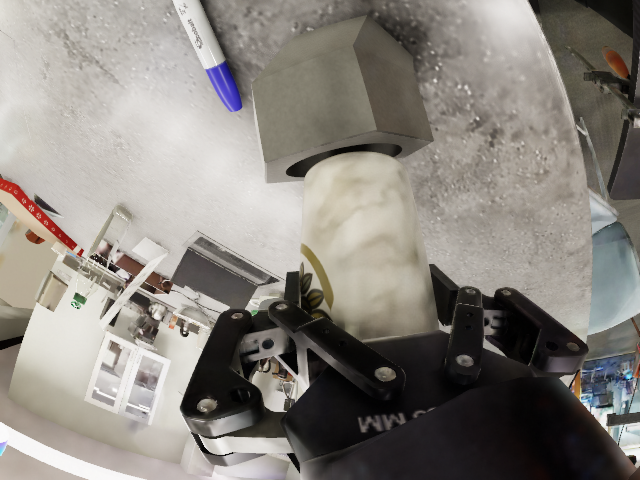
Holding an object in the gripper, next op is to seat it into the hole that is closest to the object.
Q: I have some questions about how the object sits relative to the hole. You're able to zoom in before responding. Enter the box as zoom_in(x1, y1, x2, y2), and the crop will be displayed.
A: zoom_in(200, 80, 470, 350)
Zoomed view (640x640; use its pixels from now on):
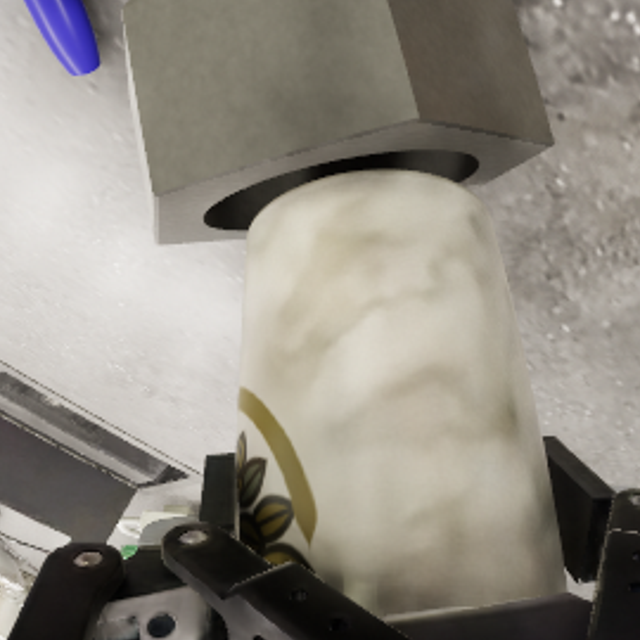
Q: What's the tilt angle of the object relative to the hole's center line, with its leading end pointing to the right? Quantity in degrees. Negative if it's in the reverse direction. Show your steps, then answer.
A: Leading end at [368, 229]
50 mm back along its center line: [385, 411]
If it were straight, that would be at [405, 411]
The difference has a component of 18.8 px to the left
At about 3.87 px/mm, that's 18.8 / 3.87 = 4.9 mm
Its back end leans asin(4.9 / 50) = 6° that way, so its leading end points to the right
Answer: 6
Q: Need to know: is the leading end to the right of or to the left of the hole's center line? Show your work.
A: Leading end at [368, 229], hole at [341, 194]
Gap along the axis ≈ 10.8 mm
Pushed straight in, it lands at [359, 190]
Its miss has a component of 18.4 px to the right
Scale that way ≈ 3.68 px/mm
Offset = 18.4 / 3.68 = 5.0 mm
Answer: Right
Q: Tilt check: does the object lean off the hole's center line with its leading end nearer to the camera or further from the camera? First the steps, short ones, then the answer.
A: If it were straight, the object would be seen about 82° from end-on
It's seen about 63° from end-on
Its back end leans 82 - 63 = 19° nearer to the camera, so its leading end points further from the camera
Answer: Further
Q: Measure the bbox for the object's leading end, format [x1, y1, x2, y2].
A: [248, 164, 485, 276]
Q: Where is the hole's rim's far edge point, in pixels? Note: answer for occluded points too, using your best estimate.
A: [348, 217]
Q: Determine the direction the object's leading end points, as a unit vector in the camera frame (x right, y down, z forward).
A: [-0.05, -0.96, 0.26]
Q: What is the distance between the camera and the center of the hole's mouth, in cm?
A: 18.9 cm
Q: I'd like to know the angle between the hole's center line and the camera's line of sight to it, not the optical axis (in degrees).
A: 78
